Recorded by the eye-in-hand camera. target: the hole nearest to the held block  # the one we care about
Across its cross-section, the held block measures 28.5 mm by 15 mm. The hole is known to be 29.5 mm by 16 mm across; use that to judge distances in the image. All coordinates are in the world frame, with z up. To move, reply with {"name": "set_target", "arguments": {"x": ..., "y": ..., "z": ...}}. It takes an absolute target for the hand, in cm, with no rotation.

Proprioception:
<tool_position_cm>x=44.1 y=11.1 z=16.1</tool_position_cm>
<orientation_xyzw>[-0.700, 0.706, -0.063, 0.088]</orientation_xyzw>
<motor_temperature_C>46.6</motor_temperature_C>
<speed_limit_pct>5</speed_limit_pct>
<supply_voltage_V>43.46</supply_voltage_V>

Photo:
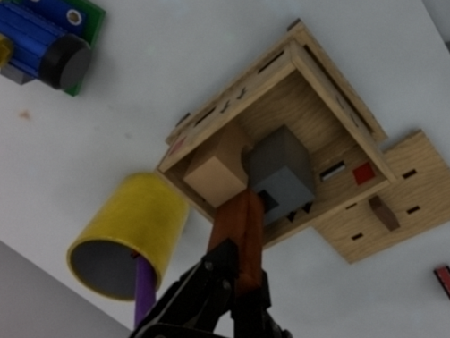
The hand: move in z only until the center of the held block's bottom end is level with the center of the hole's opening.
{"name": "set_target", "arguments": {"x": 44.1, "y": 11.1, "z": 16.0}}
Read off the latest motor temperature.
46.6 C
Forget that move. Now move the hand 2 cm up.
{"name": "set_target", "arguments": {"x": 44.1, "y": 11.1, "z": 18.1}}
